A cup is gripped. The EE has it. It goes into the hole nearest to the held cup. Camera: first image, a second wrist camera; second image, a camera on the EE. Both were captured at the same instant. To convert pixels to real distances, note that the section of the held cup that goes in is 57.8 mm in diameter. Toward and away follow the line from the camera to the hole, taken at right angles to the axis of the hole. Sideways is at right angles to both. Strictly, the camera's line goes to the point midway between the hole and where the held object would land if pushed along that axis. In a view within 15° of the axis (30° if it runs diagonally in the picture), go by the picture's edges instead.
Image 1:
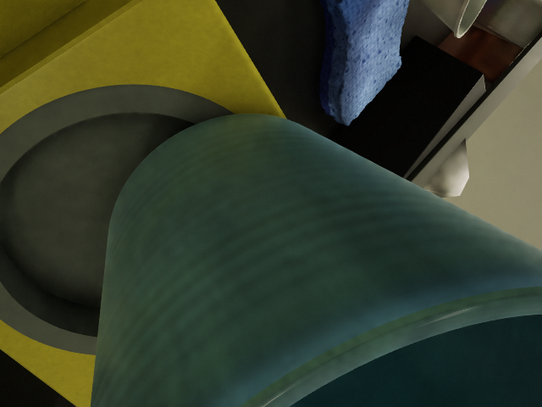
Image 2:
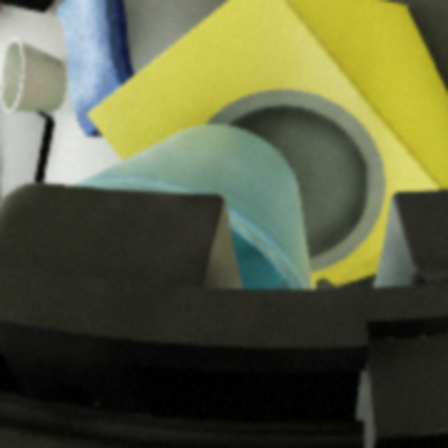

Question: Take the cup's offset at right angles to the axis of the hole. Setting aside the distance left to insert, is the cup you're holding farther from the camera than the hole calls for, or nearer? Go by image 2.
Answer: Farther

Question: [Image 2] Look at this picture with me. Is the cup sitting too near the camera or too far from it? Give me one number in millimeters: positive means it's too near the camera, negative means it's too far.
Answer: -11.0 mm

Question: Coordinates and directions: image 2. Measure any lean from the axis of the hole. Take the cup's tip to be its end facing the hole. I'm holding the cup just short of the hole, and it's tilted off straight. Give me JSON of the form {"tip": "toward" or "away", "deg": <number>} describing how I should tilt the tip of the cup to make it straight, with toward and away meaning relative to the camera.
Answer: {"tip": "away", "deg": 6}

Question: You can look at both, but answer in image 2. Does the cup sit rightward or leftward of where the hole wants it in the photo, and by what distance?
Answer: Leftward, 18.8 mm

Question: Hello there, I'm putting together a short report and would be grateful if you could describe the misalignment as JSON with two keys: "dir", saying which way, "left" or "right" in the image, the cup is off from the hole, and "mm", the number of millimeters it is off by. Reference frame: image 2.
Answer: {"dir": "left", "mm": 18.8}
